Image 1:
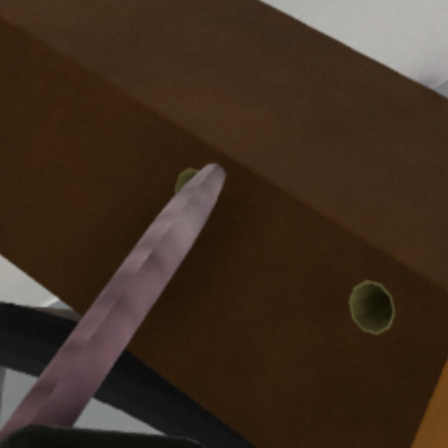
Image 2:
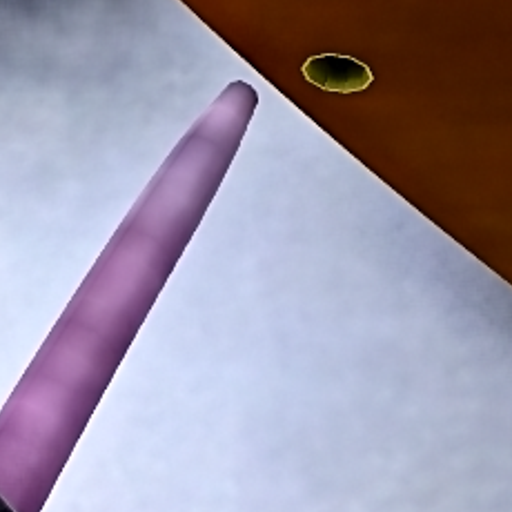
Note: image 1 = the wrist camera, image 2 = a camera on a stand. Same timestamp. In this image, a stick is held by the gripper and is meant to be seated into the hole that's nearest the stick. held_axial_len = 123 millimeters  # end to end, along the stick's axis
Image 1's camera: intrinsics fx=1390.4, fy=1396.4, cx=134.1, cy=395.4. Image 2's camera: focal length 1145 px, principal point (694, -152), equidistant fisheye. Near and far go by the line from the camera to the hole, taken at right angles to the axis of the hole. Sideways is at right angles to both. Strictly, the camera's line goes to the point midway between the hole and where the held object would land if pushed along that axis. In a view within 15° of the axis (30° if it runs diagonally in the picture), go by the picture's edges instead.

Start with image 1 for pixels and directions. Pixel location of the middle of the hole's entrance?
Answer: (193, 193)
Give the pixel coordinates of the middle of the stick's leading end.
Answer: (213, 174)
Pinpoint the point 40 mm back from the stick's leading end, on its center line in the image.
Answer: (79, 367)
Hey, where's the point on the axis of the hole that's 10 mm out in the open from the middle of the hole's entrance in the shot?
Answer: (130, 208)
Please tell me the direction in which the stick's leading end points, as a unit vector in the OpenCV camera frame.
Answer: [0.32, -0.52, 0.79]
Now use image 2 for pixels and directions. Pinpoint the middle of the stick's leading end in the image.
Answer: (242, 95)
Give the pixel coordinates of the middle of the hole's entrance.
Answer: (337, 73)
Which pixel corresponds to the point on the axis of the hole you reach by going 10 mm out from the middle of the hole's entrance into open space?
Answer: (324, 191)
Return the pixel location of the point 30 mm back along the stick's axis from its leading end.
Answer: (66, 379)
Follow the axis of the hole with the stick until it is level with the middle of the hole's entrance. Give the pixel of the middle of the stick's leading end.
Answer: (249, 54)
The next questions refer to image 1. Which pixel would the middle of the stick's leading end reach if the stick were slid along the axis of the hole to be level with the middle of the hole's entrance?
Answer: (236, 169)
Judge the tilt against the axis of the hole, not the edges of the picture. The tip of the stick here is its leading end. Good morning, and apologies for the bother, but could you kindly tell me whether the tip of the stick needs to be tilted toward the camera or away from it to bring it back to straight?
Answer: Toward
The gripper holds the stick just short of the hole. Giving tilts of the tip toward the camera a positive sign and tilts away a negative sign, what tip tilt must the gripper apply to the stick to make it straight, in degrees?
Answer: +21°
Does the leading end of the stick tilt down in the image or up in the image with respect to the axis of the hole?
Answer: Up
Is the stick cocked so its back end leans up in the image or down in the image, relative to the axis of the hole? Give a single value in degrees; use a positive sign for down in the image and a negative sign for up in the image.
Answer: +19
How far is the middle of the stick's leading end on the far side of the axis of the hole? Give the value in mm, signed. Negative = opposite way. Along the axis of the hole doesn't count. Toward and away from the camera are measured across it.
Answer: -7
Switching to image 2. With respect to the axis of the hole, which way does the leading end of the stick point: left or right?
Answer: Right
